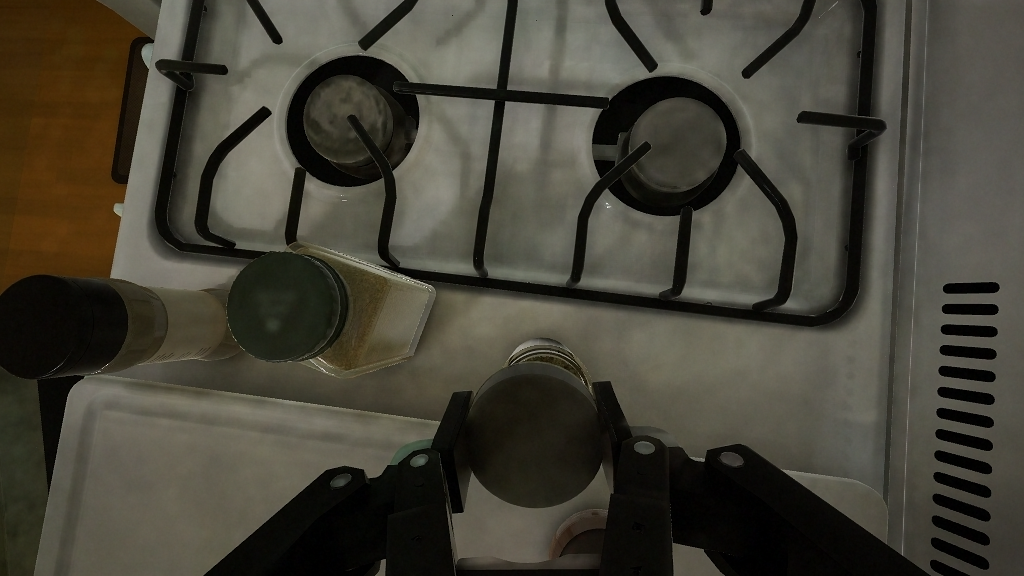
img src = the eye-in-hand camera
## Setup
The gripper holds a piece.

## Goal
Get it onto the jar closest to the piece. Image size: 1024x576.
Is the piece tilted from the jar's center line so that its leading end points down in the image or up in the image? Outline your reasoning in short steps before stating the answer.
Leading end at (533, 424)
10 mm back along its center line: (533, 438)
If it were straight, that would be at (533, 432)
The difference has a component of 6.1 px down in the image
At about 3.19 px/mm, that's 6.1 / 3.19 = 1.9 mm
Its back end leans asin(1.9 / 10) = 11° that way, so its leading end points up in the image
Answer: Up
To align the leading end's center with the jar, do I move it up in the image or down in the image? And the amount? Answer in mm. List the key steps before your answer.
Leading end at (533, 424), jar at (544, 400)
Gap along the axis ≈ 25.2 mm
Pushed straight on, it lands at (534, 408)
Its miss has a component of 8.3 px down in the image
Scale that way ≈ 2.5 px/mm
Offset = 8.3 / 2.5 = 3.3 mm
Answer: 3.3 mm up
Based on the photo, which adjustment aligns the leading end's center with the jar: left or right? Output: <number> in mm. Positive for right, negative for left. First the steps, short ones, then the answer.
Leading end at (533, 424), jar at (544, 400)
Gap along the axis ≈ 25.2 mm
Pushed straight on, it lands at (534, 408)
Its miss has a component of 10.0 px left
Scale that way ≈ 2.46 px/mm
Offset = 10.0 / 2.46 = 4.1 mm
Answer: 4.1
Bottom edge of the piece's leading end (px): (534, 485)
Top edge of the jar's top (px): (544, 351)
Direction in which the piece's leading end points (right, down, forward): [0.07, -0.11, 0.99]
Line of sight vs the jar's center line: 11°
